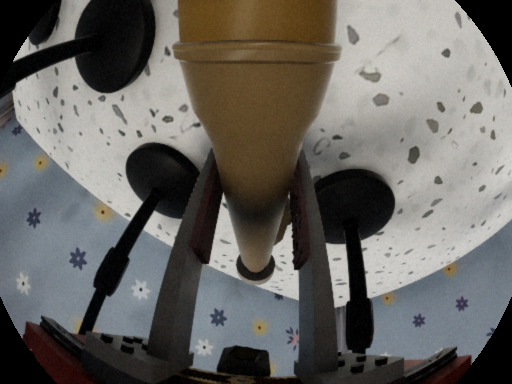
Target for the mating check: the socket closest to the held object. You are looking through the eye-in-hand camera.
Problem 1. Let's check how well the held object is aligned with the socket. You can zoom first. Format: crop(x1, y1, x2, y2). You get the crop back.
crop(190, 200, 290, 300)
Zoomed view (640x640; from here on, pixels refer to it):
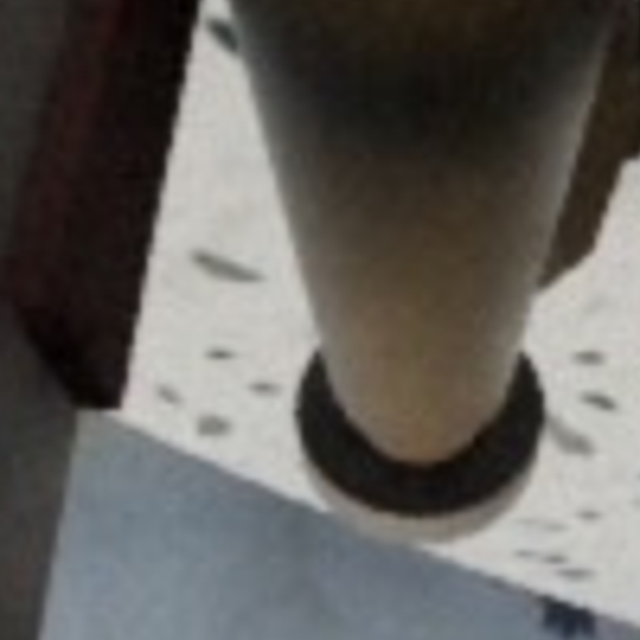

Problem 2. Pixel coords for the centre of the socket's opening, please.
[420, 404]

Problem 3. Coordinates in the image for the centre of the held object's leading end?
[419, 404]

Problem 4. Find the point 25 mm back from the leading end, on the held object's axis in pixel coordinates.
[420, 357]

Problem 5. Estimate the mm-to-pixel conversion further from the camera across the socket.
5.0

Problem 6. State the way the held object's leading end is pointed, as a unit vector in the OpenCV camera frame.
[-0.01, 0.63, 0.78]

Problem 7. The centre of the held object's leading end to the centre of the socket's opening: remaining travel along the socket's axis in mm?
Can't tell exactly at this size: roughly 0 to 8 mm. A closer look would help.

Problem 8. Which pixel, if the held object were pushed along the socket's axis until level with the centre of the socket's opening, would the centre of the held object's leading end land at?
[419, 408]

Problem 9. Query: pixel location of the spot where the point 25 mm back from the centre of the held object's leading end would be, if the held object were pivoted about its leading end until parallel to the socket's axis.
[421, 336]

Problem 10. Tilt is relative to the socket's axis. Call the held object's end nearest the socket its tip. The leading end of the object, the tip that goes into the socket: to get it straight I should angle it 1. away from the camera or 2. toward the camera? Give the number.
2

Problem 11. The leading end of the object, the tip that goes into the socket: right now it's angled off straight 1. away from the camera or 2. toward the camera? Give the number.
1

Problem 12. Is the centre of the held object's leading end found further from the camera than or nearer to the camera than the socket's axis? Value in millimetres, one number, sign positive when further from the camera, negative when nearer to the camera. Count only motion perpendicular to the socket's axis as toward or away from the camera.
-1

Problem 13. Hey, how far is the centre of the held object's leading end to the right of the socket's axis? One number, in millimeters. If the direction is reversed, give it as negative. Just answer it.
0
